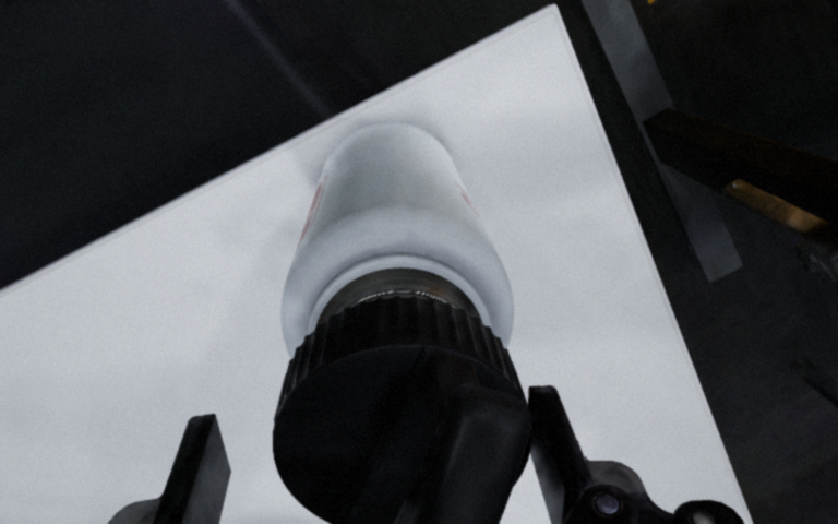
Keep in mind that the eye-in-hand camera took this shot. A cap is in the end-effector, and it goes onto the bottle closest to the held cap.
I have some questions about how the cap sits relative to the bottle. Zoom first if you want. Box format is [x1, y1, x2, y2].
[180, 94, 610, 524]
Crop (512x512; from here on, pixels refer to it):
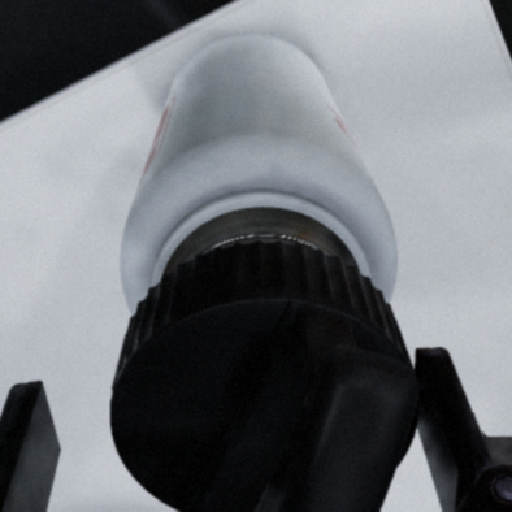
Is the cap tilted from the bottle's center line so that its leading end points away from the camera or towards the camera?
Towards
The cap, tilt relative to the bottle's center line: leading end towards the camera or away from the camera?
Towards
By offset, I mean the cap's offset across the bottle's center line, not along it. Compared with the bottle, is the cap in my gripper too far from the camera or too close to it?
It's too close to the camera.
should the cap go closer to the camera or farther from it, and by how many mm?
farther from the camera, 6.4 mm
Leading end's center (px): (263,356)
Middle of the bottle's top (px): (263,326)
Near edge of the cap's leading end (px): (255,239)
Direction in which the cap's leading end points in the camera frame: [-0.06, -0.48, 0.88]
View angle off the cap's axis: 40°
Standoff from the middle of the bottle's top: 25.3 mm
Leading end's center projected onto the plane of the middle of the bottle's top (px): (260,306)
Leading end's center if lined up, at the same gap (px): (266,378)
